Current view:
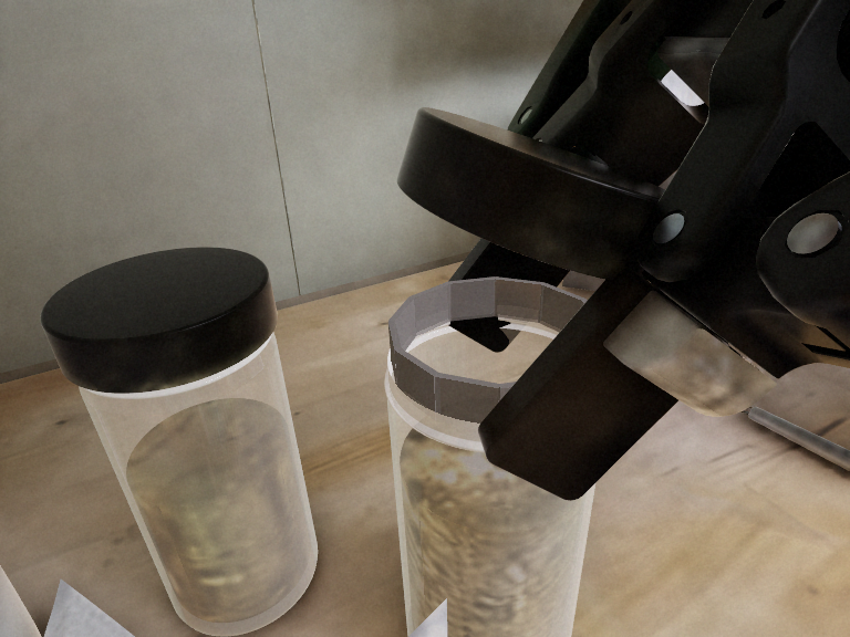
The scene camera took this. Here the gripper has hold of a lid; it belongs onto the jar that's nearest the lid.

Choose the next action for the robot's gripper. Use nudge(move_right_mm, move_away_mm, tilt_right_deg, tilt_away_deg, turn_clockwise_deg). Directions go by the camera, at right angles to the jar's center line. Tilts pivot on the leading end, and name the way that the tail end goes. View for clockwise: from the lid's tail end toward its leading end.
nudge(-4.6, -2.2, -18, -8, 0)
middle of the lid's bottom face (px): [526, 223]
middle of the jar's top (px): [497, 321]
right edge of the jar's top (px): [610, 327]
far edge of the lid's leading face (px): [520, 198]
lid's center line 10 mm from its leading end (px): [547, 170]
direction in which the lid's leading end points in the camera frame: [-0.30, 0.87, 0.40]
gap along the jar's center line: 20 mm
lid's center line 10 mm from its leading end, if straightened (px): [529, 169]
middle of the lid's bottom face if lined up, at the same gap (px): [501, 226]
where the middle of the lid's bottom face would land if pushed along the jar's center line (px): [520, 317]
